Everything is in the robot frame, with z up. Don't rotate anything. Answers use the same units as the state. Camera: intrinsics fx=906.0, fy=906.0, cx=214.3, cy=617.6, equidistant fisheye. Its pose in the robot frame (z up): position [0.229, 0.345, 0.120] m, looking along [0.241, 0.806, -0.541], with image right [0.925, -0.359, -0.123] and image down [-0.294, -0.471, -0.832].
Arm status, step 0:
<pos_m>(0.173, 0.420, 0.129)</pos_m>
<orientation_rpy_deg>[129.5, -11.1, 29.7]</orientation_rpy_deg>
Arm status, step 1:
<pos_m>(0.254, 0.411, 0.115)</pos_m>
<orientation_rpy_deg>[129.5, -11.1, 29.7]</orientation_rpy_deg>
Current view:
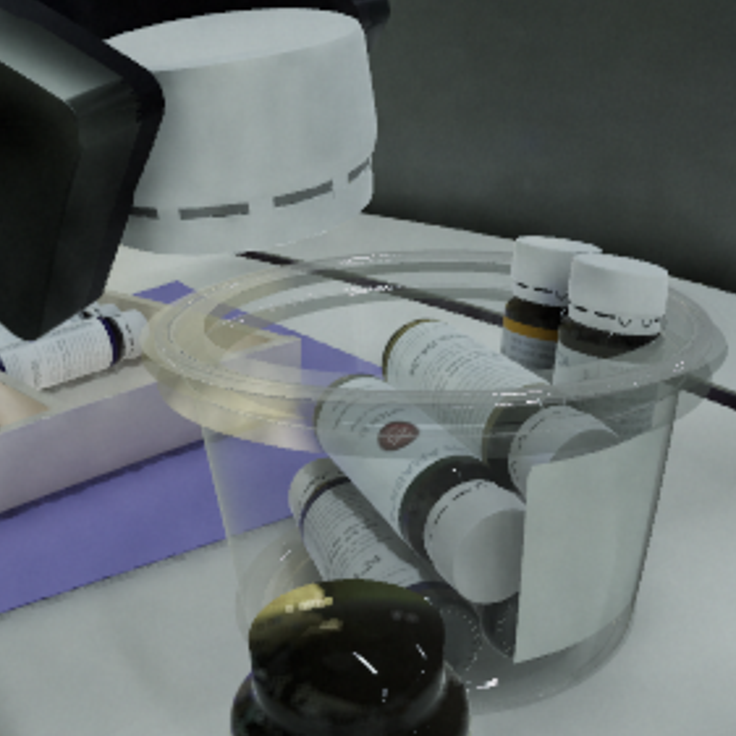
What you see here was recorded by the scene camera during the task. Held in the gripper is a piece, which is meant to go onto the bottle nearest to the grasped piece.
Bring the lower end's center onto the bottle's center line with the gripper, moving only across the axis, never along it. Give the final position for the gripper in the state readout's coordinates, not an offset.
(0.258, 0.407, 0.115)

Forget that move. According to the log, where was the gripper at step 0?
(0.173, 0.420, 0.129)
